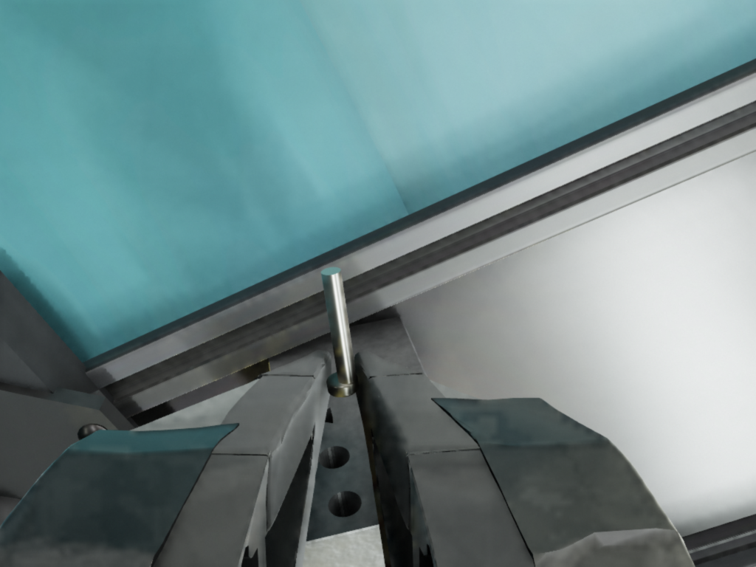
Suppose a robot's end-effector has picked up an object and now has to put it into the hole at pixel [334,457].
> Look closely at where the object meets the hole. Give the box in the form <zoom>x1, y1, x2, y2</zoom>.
<zoom>240, 210, 560, 530</zoom>
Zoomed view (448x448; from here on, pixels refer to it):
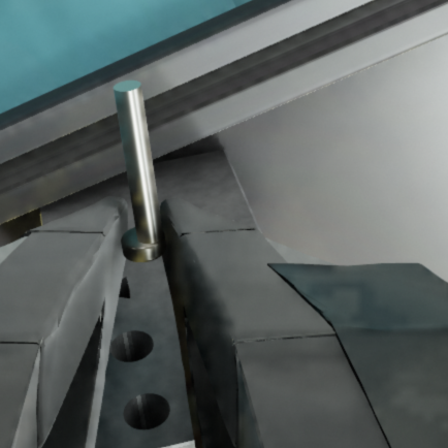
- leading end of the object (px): (145, 251)
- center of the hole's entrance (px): (131, 346)
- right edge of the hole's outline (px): (153, 342)
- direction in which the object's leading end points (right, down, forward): [0.11, 0.91, 0.40]
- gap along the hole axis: 2.34 cm
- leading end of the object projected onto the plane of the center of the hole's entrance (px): (162, 361)
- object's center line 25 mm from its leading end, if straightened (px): (123, 115)
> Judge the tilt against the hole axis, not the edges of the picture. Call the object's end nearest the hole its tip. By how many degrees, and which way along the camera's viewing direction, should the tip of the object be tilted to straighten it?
7° away from the camera
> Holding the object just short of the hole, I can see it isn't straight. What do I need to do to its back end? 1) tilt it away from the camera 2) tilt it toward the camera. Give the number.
2
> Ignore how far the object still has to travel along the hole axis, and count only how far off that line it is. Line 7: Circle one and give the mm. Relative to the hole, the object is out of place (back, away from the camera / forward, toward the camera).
Forward, toward the camera, 4.9 mm
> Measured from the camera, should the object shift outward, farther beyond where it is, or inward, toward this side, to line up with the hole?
Outward
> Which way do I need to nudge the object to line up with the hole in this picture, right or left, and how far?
Left, 4.6 mm
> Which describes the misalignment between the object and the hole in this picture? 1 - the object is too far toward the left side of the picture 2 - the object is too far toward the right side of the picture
2
